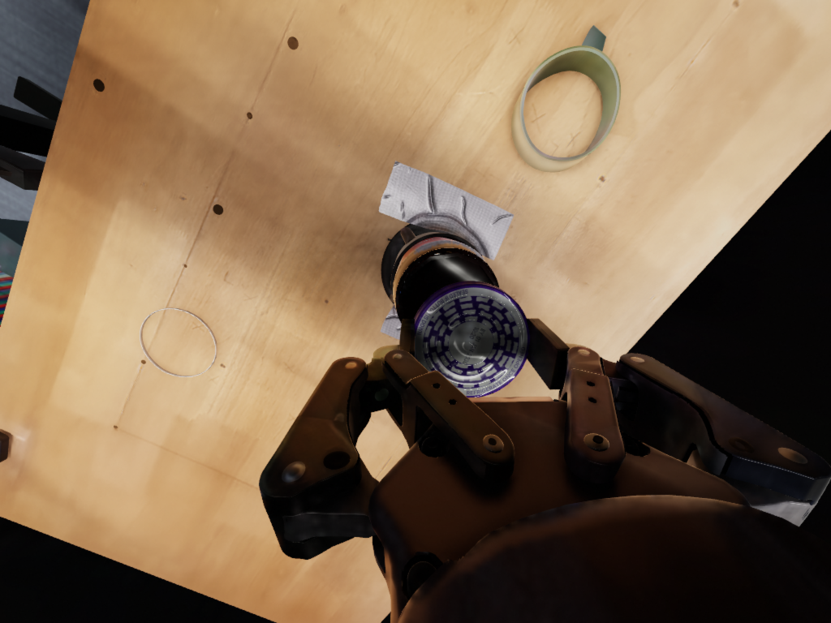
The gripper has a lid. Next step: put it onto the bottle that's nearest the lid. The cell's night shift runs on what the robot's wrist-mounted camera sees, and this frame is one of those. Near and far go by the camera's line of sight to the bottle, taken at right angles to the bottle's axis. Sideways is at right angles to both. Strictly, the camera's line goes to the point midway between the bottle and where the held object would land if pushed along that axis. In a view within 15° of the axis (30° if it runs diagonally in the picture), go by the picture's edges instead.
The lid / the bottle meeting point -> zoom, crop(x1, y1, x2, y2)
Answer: crop(330, 190, 620, 480)
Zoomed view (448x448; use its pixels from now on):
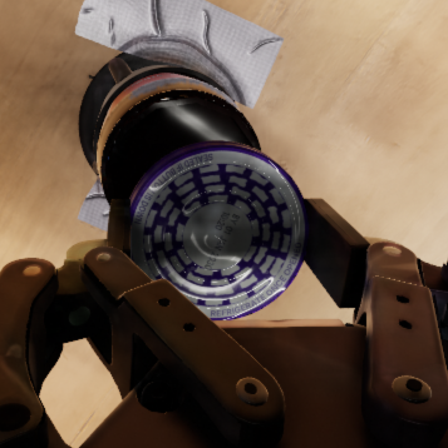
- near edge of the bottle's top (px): [148, 105]
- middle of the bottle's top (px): [184, 177]
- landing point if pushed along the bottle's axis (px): [209, 222]
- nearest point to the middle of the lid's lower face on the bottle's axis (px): [187, 183]
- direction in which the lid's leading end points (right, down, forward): [-0.02, -0.20, 0.98]
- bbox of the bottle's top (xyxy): [105, 98, 262, 249]

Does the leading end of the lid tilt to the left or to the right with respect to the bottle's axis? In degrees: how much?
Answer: left, 2.4°
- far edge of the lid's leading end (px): [250, 304]
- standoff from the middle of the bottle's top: 8 mm

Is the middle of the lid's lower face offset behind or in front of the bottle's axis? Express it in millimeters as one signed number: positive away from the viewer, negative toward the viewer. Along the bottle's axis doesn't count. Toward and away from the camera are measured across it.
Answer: 21

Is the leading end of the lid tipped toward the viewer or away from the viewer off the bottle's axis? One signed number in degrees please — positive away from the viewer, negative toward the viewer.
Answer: 3.7

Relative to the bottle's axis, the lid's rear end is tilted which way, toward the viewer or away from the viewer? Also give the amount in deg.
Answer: toward, 3.7°
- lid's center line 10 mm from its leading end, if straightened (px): [218, 240]
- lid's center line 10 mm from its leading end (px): [218, 238]
